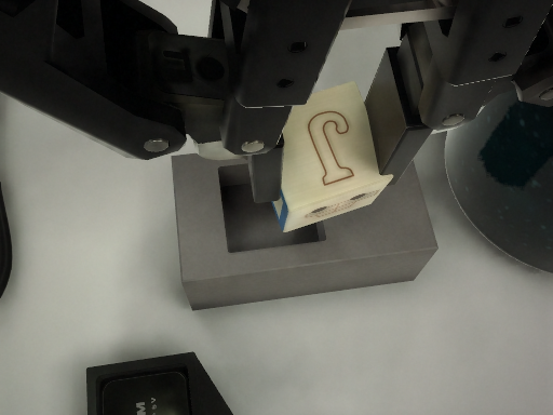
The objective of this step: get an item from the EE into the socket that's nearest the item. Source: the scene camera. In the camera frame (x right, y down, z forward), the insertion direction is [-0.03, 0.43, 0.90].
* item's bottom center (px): [311, 175]
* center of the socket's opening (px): [270, 202]
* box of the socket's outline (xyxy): [217, 156, 326, 253]
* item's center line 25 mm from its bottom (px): [320, 149]
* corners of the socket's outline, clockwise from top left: [217, 166], [310, 156], [326, 240], [227, 253]
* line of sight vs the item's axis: 18°
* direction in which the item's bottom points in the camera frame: [-0.04, 0.23, 0.97]
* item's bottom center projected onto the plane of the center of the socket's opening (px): [308, 195]
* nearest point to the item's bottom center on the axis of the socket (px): [271, 183]

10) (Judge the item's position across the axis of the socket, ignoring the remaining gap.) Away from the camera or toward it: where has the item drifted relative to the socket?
Away from it

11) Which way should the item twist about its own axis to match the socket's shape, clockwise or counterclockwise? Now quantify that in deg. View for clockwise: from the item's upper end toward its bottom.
clockwise, 11°

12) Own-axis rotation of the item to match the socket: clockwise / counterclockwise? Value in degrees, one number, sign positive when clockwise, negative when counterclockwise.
+11

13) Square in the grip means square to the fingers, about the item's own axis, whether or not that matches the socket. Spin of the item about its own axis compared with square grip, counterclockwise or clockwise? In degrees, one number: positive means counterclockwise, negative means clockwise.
+10

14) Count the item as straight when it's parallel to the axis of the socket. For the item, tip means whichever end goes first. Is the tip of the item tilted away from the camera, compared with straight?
Yes

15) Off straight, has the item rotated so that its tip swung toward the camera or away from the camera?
Away from the camera
